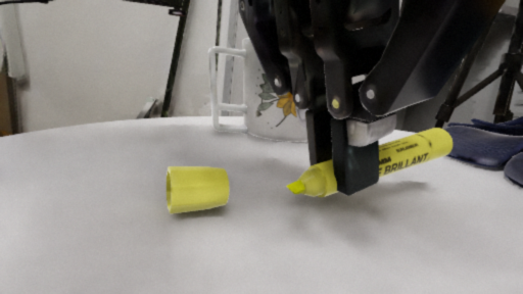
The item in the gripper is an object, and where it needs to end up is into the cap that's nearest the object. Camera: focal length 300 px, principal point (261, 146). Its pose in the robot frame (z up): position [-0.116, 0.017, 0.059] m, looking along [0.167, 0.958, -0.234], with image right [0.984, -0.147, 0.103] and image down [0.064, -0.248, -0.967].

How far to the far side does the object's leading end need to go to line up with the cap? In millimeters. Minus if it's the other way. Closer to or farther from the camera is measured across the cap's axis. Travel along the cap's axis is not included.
5.8
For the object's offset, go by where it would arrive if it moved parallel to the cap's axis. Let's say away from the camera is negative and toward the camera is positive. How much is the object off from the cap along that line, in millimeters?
+5.8 mm
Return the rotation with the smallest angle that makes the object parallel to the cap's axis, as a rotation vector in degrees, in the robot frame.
[-3, 11, -4]
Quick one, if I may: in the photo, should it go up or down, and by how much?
Up, 3.2 mm
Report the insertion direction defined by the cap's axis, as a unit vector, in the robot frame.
[-0.96, -0.26, 0.00]
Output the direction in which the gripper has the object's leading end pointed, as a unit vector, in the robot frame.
[-0.92, -0.33, -0.20]
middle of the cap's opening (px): (223, 186)
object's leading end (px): (288, 189)
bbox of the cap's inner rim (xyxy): [218, 169, 228, 203]
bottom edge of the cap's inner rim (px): (224, 203)
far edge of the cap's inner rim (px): (218, 187)
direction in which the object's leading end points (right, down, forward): [-0.88, 0.21, -0.42]
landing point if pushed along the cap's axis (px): (228, 193)
